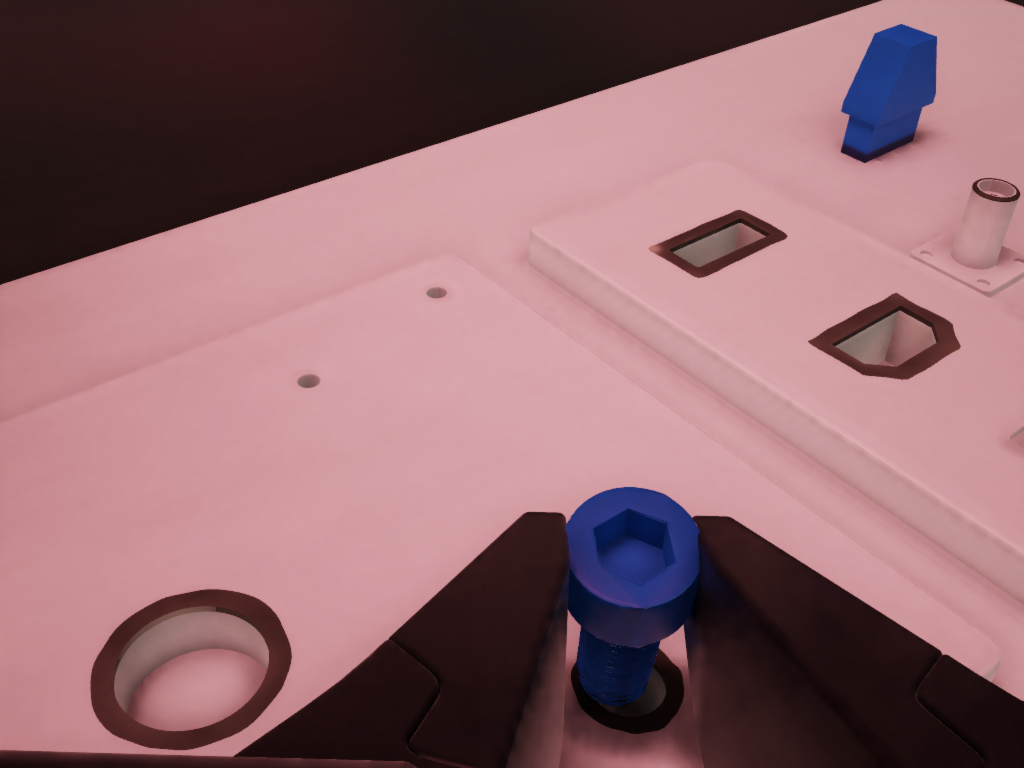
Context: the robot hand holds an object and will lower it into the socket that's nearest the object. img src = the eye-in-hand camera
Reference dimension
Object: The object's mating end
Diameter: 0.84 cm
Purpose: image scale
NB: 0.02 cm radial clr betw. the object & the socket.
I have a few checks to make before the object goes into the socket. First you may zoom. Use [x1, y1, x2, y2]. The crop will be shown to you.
[450, 398, 820, 768]
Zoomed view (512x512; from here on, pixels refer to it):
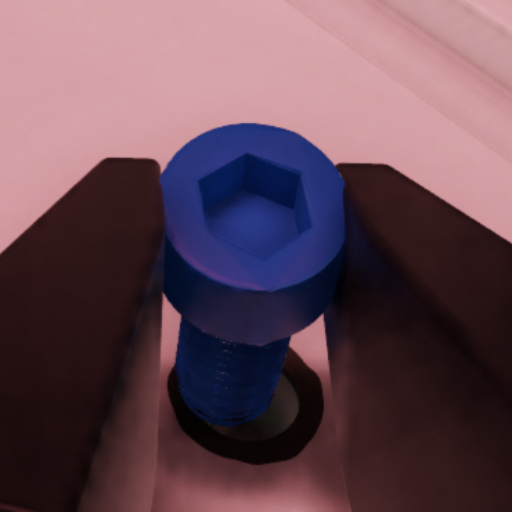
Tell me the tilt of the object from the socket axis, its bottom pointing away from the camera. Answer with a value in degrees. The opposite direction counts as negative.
14.1
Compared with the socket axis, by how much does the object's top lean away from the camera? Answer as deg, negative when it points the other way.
-14.1
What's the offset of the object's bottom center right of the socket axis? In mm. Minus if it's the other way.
-2
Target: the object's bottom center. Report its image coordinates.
(225, 377)
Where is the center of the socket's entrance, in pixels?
(245, 394)
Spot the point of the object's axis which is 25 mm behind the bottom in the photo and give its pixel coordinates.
(251, 227)
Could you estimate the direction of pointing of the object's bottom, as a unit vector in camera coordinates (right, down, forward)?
[0.00, 0.61, 0.79]
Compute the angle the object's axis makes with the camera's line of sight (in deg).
23.6°
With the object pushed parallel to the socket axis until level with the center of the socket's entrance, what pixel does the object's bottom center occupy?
(223, 393)
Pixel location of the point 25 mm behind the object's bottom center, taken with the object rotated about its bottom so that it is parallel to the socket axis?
(256, 156)
